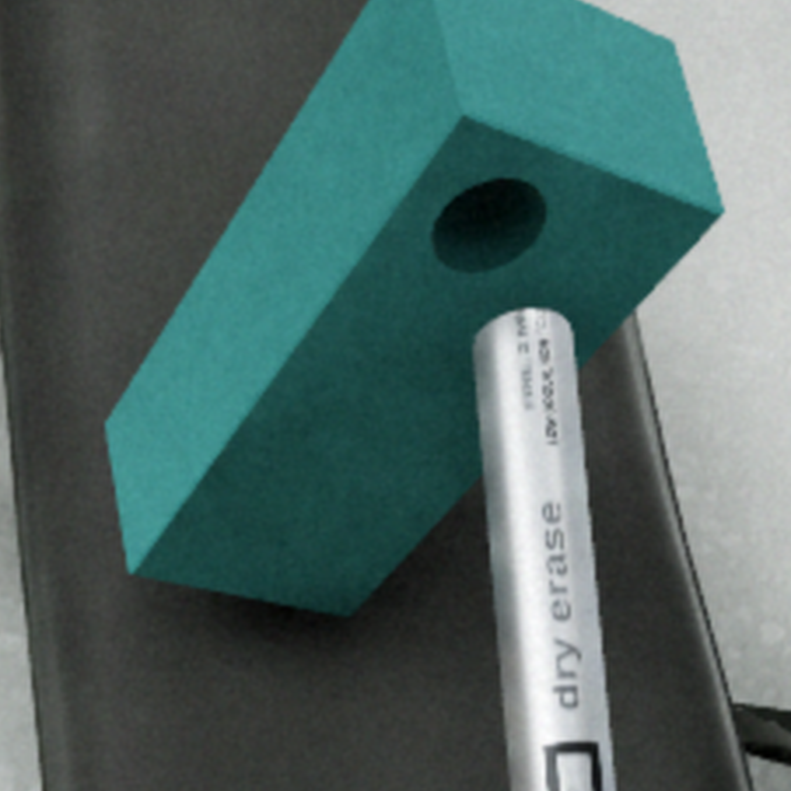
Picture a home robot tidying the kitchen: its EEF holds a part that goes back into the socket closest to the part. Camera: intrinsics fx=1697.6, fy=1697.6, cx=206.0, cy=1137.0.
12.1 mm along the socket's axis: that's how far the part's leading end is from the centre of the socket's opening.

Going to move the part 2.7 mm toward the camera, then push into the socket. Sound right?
Not yet. Swing the part's rear end 8 degrees right and 8 degrees toward the camera, pivoting on its leading end. Then make that move, and push it straight in.
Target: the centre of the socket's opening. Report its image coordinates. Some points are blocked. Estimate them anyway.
(489, 227)
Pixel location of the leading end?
(521, 333)
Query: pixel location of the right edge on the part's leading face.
(571, 321)
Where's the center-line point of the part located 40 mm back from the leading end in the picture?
(554, 697)
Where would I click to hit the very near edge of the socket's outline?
(478, 183)
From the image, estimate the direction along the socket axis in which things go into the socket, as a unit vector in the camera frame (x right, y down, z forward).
[-0.15, -0.95, 0.29]
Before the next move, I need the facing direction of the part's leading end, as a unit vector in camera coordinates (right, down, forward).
[-0.06, -0.99, 0.12]
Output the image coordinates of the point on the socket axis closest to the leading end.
(511, 318)
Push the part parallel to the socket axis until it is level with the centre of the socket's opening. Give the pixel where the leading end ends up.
(498, 243)
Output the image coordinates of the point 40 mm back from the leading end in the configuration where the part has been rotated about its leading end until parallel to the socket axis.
(603, 661)
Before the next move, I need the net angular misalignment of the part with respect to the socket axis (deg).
11 degrees
